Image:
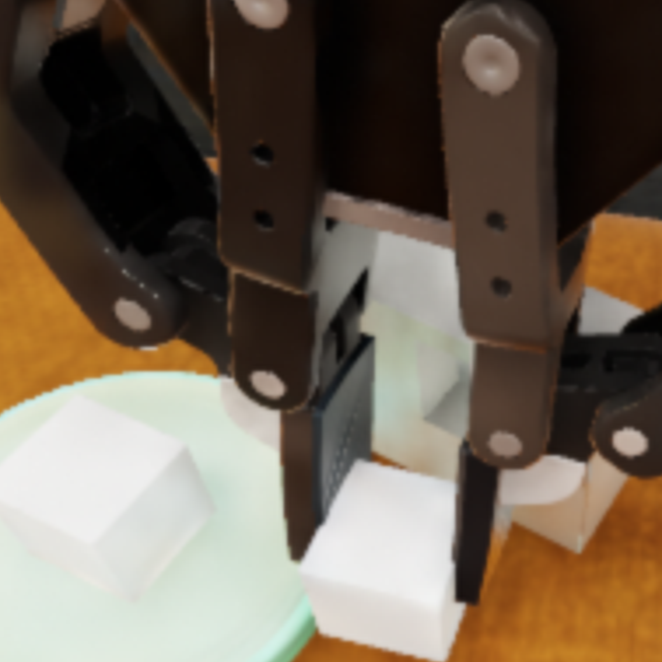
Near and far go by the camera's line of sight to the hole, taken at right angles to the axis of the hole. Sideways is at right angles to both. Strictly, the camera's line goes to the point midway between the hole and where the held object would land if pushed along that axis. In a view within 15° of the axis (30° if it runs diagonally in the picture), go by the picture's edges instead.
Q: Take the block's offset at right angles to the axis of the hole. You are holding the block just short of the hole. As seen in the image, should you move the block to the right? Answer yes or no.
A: No

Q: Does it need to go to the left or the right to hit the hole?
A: left

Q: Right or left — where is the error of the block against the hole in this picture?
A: Right

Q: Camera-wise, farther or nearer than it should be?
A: Farther

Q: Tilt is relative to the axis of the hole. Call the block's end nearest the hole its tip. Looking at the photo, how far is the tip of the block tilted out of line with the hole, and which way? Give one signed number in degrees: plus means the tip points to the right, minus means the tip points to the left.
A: -13°

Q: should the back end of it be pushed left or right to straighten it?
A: left

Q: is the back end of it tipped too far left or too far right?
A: right
